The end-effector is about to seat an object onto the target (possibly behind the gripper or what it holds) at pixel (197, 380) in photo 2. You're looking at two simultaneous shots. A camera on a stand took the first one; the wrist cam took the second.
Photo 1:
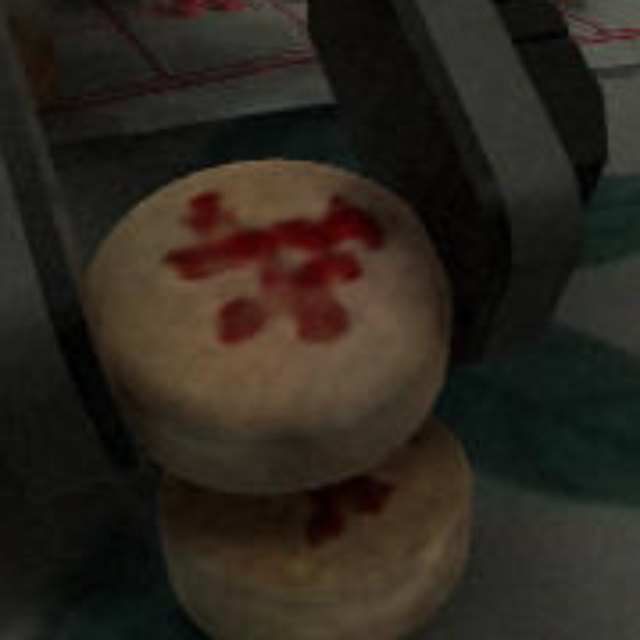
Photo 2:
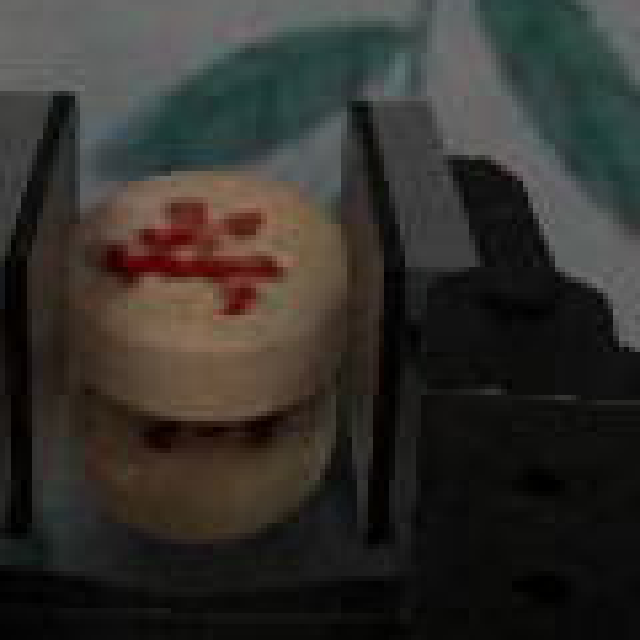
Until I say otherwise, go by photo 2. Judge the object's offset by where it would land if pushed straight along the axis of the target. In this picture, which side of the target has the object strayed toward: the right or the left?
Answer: It has strayed toward the right.
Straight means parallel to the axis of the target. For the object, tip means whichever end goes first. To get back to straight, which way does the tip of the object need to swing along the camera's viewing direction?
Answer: Away from the camera
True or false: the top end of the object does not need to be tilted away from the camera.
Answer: True
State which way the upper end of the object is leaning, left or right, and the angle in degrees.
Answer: Right, 8 degrees
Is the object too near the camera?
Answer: Yes
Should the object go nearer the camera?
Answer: No
